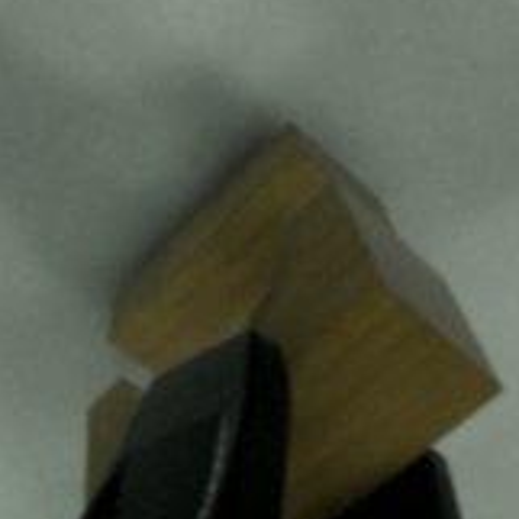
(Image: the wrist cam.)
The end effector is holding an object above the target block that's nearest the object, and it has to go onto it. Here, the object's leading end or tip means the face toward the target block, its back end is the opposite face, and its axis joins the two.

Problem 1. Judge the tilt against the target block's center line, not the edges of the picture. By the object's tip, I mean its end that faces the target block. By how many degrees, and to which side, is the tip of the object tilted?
3° to the left
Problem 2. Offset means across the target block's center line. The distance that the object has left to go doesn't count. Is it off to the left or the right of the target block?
right
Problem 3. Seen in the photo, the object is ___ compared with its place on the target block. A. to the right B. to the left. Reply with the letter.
A
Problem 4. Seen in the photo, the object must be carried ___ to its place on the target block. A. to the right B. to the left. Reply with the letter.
B
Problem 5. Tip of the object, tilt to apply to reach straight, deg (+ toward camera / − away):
-3°
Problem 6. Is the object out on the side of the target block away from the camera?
No
